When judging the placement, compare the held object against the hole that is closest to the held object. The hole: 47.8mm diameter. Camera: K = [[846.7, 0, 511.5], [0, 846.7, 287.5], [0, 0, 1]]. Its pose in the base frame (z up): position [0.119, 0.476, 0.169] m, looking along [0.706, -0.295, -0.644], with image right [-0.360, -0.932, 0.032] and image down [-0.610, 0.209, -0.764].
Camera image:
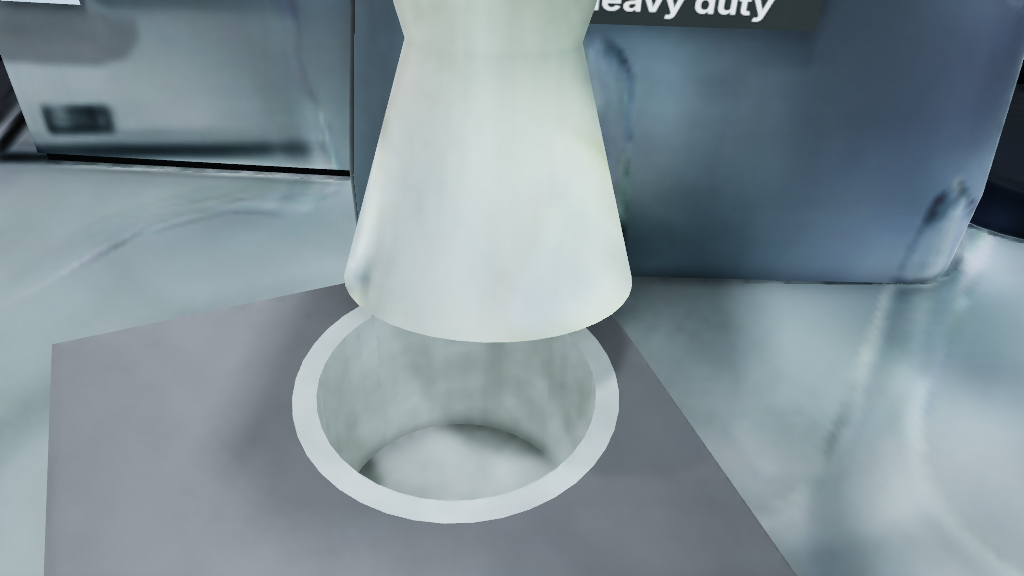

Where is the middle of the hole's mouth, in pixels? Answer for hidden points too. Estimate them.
[457, 384]

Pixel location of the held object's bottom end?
[489, 270]

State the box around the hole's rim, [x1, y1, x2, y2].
[316, 295, 595, 499]

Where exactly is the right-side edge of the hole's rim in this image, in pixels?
[595, 384]

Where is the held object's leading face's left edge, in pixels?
[345, 269]

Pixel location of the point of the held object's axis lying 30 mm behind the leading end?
[493, 75]

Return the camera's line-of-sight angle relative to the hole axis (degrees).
43°

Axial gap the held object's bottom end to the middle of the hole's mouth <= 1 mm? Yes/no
no

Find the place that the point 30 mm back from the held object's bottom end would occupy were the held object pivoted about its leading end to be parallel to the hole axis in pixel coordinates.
[492, 93]

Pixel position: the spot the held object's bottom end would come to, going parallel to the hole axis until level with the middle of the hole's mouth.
[486, 382]

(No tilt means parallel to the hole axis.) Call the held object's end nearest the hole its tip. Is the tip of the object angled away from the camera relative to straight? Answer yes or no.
no

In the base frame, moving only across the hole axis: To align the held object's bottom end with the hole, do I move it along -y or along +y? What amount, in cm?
+y, 0.50 cm

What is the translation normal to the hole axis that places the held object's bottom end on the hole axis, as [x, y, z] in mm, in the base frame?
[1.2, 5.0, 0.0]

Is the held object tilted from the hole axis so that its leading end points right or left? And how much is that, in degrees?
0°

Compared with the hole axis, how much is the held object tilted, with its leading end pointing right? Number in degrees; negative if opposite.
0

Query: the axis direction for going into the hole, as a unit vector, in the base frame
[0.00, 0.00, -1.00]

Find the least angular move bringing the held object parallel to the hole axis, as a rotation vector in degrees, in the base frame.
[-5, -13, 0]

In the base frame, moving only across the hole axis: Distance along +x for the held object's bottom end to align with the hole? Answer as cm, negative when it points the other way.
+0.12

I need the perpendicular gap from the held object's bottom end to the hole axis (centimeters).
0.51 cm
